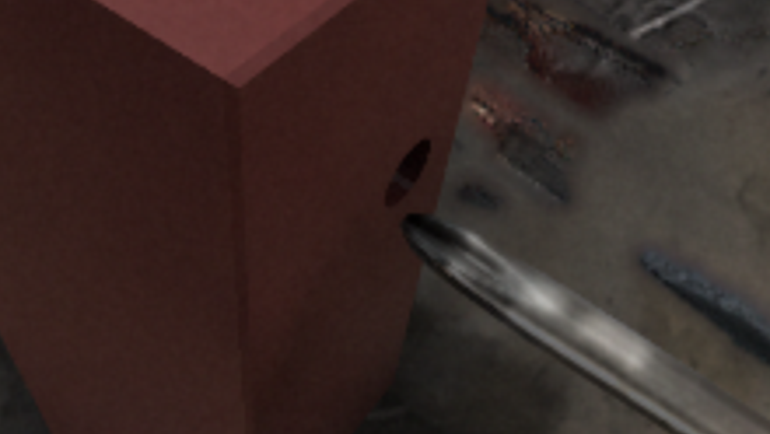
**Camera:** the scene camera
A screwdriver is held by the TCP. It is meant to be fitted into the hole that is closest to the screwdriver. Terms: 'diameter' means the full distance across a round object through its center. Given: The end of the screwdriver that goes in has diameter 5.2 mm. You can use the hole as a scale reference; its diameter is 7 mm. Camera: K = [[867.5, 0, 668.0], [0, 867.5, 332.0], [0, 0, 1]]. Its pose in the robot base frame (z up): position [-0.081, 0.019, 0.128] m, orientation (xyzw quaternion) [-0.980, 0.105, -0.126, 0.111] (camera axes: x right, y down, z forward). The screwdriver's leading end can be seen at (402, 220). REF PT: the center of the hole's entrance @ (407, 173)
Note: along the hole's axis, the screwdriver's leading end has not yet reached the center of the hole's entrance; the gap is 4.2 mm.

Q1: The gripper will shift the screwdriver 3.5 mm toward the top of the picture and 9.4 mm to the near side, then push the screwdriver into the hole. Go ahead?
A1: Not yet. That move goes the wrong way. Shift the screwdriver 3.5 mm toward the top of the picture and 9.4 mm to the far side. Then push it straight in.

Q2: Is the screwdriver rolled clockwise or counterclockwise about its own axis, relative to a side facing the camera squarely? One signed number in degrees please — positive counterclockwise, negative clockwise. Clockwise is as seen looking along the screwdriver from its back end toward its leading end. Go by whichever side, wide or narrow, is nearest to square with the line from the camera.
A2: -17

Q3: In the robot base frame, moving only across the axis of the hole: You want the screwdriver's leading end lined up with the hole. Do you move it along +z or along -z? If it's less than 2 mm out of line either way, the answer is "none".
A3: -z

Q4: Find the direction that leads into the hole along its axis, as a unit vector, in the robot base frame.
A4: [-0.73, 0.69, 0.00]

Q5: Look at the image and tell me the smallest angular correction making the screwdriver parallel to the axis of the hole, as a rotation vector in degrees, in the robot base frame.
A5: [0, 0, 2]
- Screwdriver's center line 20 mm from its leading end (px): (617, 361)
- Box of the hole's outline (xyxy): [384, 138, 430, 208]
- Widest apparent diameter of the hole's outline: 80 px
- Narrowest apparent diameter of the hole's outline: 23 px
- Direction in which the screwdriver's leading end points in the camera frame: [-0.83, -0.55, -0.05]
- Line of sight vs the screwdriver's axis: 75°
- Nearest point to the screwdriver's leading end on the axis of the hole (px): (448, 198)
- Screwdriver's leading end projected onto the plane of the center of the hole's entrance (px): (355, 191)
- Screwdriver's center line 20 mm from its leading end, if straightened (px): (621, 355)
